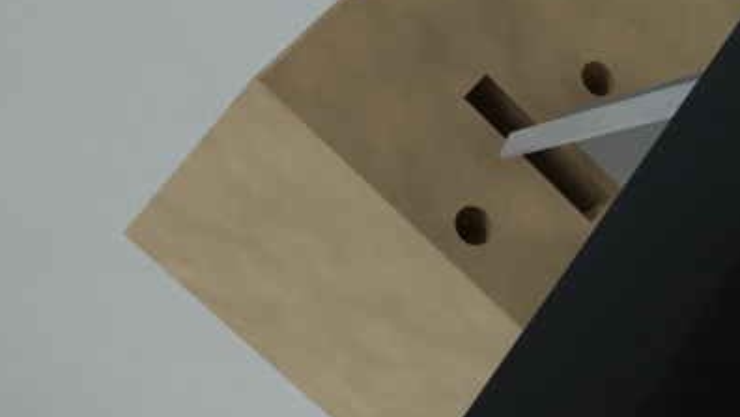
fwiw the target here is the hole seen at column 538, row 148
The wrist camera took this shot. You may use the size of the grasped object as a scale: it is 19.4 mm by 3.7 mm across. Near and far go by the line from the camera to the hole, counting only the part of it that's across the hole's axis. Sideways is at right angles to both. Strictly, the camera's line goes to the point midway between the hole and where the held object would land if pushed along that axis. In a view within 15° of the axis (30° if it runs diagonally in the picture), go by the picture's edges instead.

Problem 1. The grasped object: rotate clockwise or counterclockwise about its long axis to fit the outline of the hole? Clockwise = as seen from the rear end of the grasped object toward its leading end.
clockwise

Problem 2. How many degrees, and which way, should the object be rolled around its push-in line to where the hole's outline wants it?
17° clockwise.

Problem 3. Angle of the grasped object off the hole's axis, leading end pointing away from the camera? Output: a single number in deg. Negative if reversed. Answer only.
+10

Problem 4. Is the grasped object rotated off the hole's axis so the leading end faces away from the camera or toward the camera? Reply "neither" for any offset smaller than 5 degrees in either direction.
away

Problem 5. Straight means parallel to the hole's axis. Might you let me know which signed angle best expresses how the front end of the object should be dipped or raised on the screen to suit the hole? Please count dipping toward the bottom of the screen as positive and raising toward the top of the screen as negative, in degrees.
+10°

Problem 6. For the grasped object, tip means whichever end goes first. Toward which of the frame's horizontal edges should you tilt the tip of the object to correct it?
Toward the bottom edge
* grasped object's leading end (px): (577, 185)
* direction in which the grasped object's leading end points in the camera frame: [-0.54, 0.08, 0.84]

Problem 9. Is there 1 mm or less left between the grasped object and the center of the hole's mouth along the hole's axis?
no
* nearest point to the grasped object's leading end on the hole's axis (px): (561, 132)
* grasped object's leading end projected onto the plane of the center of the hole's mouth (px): (554, 200)
